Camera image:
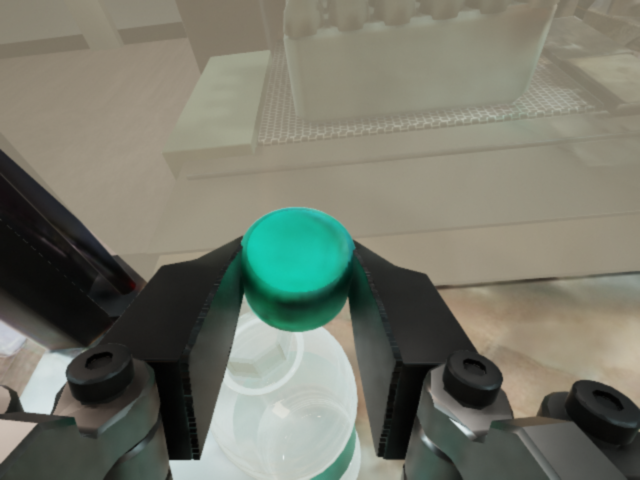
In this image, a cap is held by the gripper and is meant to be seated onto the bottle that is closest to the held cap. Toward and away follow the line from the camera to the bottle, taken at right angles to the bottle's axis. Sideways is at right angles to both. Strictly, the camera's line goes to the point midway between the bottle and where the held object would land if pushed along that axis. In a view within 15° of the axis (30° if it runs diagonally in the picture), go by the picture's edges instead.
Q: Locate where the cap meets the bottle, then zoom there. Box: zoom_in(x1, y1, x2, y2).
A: zoom_in(130, 140, 450, 460)
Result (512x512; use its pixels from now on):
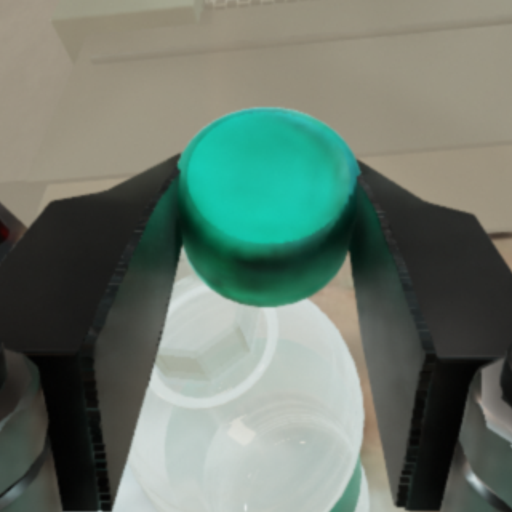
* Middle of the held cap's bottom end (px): (267, 228)
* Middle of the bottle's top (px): (188, 298)
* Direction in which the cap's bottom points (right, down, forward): [-0.07, 0.60, 0.79]
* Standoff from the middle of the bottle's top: 16.1 mm
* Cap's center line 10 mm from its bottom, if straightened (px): (258, 194)
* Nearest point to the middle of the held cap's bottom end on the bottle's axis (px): (165, 255)
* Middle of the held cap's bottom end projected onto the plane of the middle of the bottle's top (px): (279, 273)
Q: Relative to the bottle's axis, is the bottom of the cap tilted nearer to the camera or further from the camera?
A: Further
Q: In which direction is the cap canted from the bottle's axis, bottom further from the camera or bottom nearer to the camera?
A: Further
